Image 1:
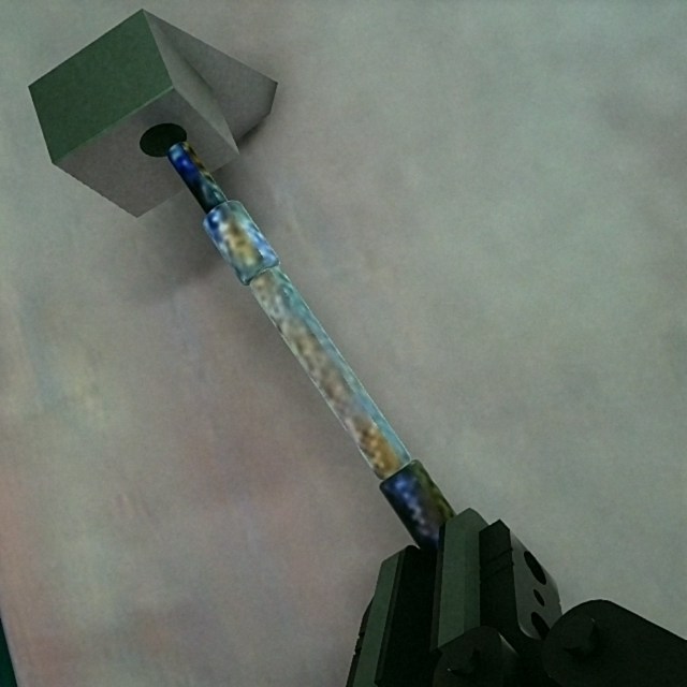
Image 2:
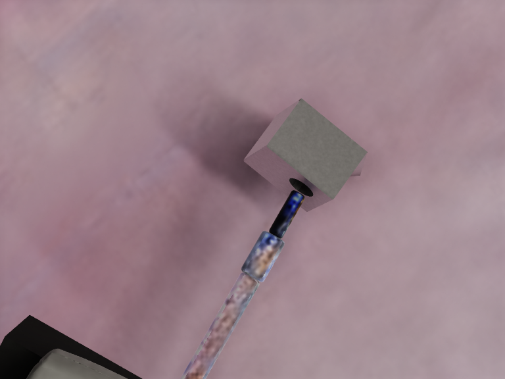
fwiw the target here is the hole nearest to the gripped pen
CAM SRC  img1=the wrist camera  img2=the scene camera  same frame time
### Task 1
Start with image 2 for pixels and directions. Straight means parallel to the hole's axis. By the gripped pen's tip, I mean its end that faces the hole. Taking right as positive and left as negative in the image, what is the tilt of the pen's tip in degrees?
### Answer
-6°

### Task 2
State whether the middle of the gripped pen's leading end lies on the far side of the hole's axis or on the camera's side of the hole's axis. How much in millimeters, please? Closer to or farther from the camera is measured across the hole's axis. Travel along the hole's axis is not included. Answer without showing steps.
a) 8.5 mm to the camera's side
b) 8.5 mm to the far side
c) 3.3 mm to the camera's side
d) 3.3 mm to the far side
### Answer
d

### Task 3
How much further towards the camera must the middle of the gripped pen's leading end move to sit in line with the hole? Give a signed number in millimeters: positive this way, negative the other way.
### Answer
3.3

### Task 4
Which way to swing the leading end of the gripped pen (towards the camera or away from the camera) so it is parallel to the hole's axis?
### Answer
Away

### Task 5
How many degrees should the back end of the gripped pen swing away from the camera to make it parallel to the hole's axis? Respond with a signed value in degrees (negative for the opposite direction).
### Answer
-14
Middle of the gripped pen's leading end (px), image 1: [176, 148]
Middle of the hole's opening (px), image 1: [163, 140]
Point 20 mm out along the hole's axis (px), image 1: [190, 209]
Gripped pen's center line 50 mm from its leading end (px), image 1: [294, 320]
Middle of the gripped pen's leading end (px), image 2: [299, 192]
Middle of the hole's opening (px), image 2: [301, 187]
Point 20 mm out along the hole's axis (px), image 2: [272, 227]
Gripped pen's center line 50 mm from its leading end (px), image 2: [234, 305]
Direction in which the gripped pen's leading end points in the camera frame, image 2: [0.50, -0.86, 0.07]
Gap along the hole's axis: 1.1 mm
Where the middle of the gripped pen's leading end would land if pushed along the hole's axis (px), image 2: [300, 190]
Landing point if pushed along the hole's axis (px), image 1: [175, 144]

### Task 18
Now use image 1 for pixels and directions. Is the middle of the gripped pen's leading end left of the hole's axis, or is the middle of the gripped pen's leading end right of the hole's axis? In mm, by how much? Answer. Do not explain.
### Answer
Right, 2.1 mm

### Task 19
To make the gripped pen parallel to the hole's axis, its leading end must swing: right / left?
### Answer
Right

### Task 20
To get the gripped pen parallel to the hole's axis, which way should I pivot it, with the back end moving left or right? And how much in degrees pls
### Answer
Left, 12°
